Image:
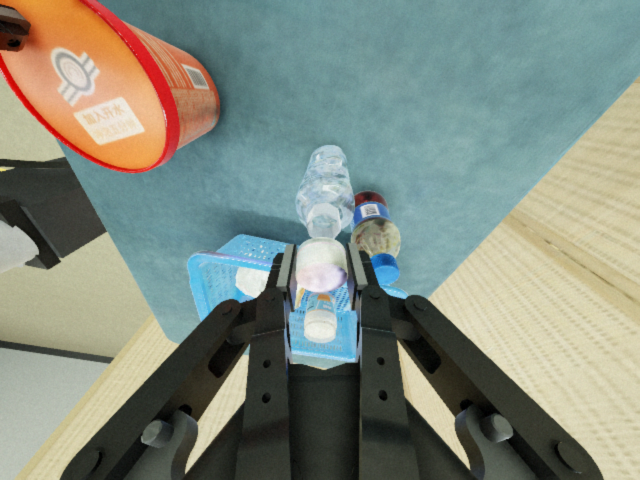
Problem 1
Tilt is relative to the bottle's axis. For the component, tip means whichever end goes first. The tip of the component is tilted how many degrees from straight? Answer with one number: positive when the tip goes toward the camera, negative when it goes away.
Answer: +7°

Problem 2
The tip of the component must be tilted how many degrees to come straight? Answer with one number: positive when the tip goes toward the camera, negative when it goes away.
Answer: -7°

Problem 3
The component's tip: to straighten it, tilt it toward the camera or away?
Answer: Away, by 7°.

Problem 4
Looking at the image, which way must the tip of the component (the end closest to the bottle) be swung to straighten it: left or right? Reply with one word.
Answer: right

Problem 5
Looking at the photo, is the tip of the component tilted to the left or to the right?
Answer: To the left.

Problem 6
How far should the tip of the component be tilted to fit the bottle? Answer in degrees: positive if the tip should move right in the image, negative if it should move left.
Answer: +5°

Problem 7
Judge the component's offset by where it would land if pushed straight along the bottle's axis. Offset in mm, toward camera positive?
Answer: -3.8 mm

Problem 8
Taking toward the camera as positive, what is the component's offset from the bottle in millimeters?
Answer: -3.8 mm

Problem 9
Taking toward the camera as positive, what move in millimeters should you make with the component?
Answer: 3.8 mm
